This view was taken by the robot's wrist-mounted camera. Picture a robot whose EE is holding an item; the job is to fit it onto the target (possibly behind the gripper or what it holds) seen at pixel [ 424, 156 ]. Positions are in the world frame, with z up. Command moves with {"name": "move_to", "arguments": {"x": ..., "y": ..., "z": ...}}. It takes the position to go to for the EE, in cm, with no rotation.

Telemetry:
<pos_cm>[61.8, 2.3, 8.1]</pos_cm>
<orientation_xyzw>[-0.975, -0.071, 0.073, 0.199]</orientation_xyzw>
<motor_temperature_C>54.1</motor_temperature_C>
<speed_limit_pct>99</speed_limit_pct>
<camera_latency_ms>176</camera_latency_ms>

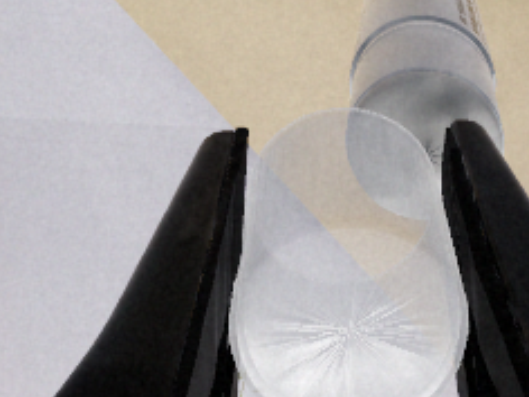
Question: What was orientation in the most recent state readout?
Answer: [-0.975, -0.071, 0.073, 0.199]
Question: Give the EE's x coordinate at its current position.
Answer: 61.8
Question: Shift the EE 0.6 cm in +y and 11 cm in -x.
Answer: {"name": "move_to", "arguments": {"x": 50.8, "y": 2.9, "z": 8.1}}
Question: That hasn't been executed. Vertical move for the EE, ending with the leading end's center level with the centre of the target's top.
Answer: {"name": "move_to", "arguments": {"x": 61.8, "y": 2.3, "z": 7.4}}
